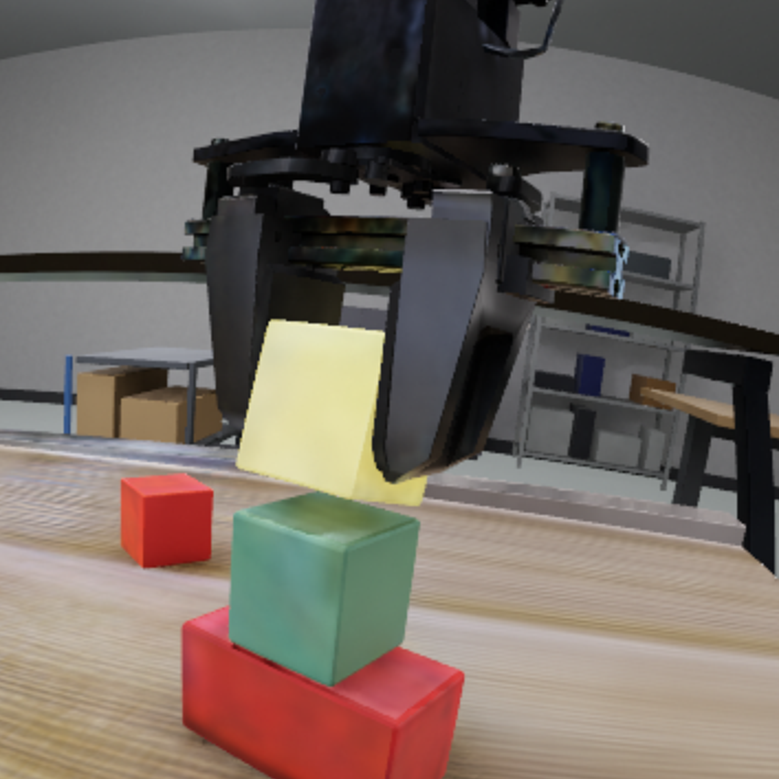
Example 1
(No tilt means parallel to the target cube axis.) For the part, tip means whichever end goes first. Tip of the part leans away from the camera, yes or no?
No

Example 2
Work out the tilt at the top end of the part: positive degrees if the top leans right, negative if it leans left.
+7.5°

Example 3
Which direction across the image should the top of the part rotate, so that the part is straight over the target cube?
Left
